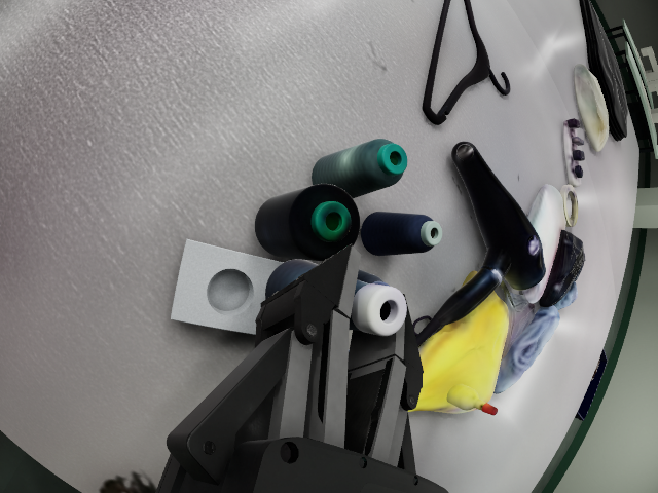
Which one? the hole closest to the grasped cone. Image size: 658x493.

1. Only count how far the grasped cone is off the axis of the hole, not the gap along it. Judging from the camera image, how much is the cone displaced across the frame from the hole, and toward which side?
27 mm toward the right
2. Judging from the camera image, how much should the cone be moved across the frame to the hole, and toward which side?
27 mm toward the left
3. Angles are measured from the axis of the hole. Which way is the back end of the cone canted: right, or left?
It's canted right.
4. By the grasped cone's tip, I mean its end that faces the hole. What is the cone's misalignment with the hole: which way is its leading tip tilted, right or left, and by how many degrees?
Left, 3 degrees
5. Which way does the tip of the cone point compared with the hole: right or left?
Left
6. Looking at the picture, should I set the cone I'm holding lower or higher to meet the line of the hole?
lower
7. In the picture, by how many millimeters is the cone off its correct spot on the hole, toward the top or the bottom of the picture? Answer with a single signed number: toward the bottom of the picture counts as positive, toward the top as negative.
-15 mm
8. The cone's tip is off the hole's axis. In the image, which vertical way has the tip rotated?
Down
